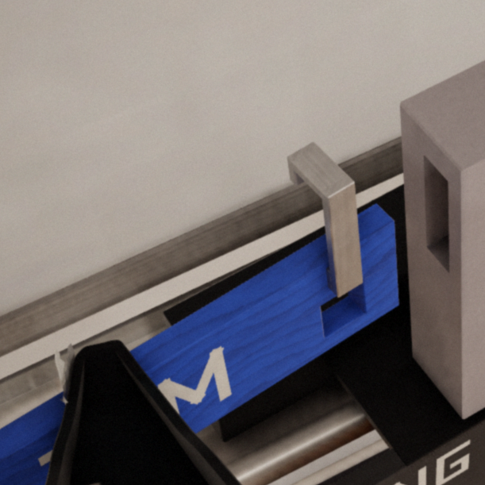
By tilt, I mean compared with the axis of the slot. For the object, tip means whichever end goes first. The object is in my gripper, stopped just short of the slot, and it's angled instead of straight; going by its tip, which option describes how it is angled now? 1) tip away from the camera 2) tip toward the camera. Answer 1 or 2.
1
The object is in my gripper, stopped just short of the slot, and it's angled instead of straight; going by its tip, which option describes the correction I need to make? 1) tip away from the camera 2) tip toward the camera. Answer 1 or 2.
2
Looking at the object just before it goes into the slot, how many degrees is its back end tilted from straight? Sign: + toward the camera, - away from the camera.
+3°
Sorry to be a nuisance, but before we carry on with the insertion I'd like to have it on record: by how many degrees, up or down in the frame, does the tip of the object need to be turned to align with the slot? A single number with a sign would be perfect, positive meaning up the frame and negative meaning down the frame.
-3°
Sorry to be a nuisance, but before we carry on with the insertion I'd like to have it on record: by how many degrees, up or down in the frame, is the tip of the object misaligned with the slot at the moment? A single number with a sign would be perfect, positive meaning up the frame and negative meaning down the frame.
+3°
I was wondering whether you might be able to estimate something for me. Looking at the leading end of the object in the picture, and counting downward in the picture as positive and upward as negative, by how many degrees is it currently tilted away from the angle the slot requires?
-3°
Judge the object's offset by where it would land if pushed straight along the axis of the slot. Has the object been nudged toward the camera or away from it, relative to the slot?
Toward it
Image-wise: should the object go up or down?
Up
